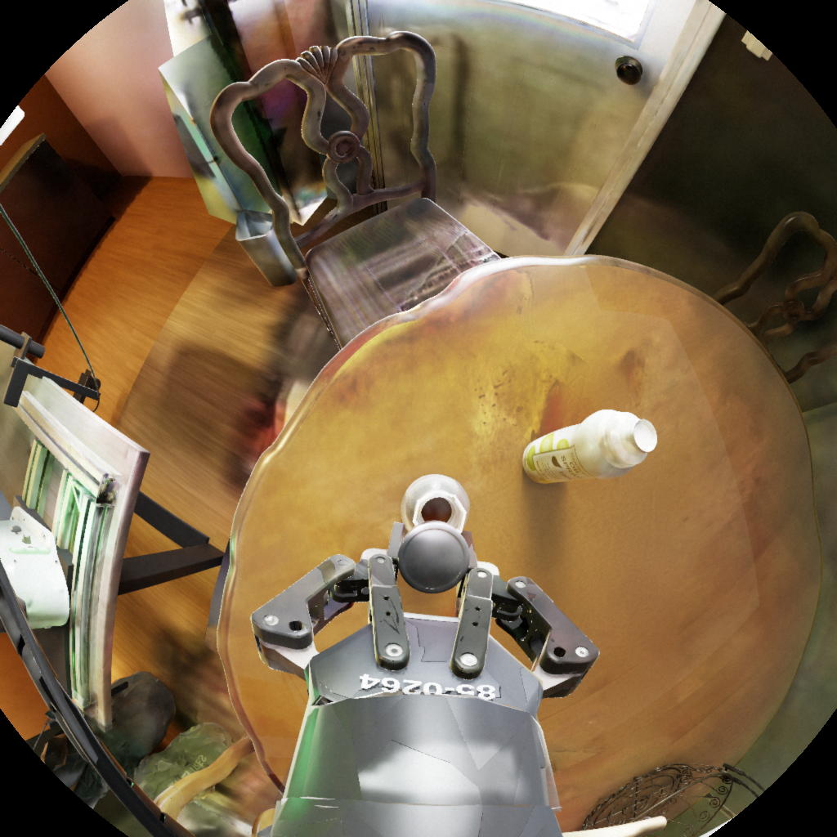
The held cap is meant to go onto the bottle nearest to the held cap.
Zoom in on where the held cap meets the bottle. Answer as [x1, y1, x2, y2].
[370, 470, 540, 640]
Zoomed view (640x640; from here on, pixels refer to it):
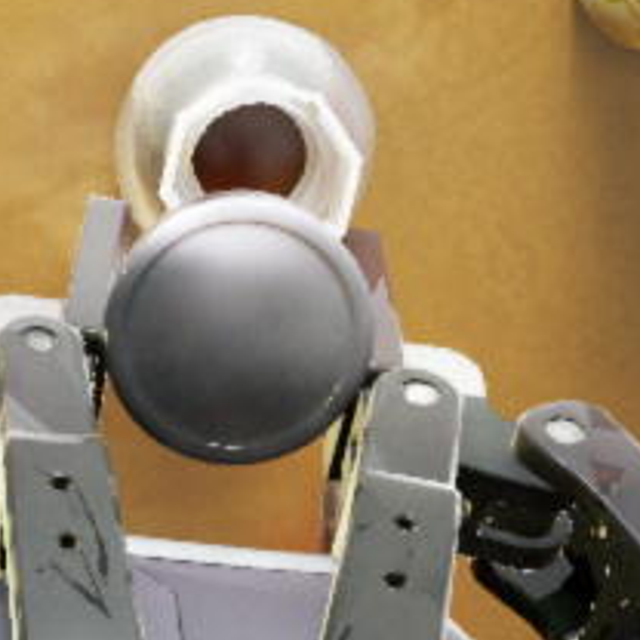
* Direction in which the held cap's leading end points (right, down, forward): [0.01, 0.20, 0.98]
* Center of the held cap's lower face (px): (235, 311)
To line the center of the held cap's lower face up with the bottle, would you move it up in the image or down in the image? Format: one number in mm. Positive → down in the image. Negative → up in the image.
-18.4
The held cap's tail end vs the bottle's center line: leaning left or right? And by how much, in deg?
0°
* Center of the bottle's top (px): (260, 178)
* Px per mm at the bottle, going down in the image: 6.7
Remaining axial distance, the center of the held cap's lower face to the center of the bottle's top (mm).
Can't tell exactly when looking along the axis: roughly 0 to 15 mm. A look from the side would settle it.
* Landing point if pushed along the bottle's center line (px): (232, 300)
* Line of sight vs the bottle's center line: 6°
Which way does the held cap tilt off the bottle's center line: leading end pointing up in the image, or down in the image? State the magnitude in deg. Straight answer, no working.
0°
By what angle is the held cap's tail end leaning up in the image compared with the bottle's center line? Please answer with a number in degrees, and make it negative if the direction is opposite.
0
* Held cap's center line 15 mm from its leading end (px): (239, 332)
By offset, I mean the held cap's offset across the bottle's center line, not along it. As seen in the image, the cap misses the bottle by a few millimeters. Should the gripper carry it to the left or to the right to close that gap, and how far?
To the right, 4.2 mm
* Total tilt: 0°
